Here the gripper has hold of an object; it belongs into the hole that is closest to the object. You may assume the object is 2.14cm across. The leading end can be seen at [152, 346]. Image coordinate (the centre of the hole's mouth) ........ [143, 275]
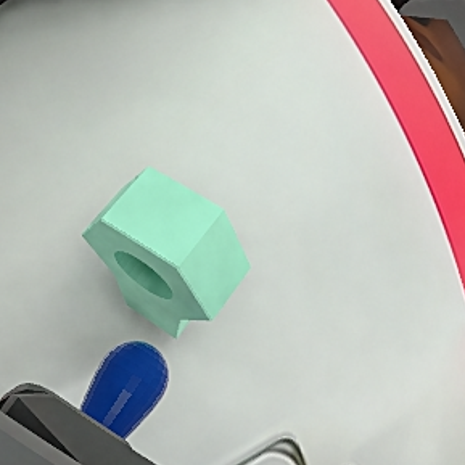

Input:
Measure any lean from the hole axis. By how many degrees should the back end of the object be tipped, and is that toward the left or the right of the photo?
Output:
5°, toward the left.
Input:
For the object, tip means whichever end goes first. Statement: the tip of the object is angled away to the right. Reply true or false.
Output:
false
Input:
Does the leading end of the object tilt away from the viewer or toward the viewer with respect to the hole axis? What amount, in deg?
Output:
1° away
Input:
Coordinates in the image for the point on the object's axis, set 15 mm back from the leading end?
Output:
[126, 388]
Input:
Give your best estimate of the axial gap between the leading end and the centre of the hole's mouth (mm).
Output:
15.5
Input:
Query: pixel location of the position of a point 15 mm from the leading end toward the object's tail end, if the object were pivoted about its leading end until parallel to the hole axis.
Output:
[122, 385]
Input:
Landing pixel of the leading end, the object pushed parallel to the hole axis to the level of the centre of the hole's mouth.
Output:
[182, 307]
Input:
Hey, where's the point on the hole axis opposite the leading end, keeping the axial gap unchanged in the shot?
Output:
[112, 314]
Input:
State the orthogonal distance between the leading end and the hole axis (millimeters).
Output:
15.6
